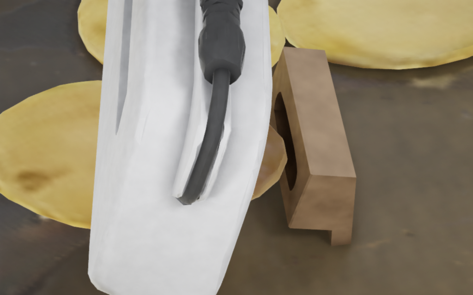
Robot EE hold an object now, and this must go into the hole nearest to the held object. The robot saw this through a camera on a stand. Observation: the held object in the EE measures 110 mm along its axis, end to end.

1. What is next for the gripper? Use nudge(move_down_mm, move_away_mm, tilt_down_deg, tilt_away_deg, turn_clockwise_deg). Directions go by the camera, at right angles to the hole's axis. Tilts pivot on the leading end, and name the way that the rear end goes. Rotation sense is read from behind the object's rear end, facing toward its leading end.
nudge(-4.7, 5.4, -3, -4, 0)
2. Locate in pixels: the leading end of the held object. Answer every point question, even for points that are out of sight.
(285, 152)
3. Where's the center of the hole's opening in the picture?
(285, 139)
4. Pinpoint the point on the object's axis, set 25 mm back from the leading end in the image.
(217, 151)
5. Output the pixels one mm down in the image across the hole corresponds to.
2.7
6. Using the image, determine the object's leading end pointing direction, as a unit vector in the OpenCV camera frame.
[0.98, 0.01, 0.19]
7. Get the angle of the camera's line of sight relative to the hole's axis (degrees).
73°
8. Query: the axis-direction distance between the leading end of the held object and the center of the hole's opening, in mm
1.3 mm
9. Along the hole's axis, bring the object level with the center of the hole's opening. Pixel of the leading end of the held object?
(289, 152)
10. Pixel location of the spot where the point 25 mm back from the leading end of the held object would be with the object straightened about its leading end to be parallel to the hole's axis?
(218, 147)
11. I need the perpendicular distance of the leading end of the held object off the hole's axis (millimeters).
7.1 mm
